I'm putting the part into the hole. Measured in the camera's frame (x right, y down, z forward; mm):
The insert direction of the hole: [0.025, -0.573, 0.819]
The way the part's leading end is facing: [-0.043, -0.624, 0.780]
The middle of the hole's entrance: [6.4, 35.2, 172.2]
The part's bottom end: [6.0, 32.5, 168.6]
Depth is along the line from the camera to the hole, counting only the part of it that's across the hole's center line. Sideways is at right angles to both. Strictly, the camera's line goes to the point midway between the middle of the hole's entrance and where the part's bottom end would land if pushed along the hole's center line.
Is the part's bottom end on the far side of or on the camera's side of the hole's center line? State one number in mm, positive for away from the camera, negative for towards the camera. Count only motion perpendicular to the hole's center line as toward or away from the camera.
-4.4
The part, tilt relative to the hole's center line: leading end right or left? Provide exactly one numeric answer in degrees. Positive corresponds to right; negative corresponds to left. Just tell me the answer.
-3.8
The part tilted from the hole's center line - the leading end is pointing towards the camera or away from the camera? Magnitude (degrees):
towards, 3.8°
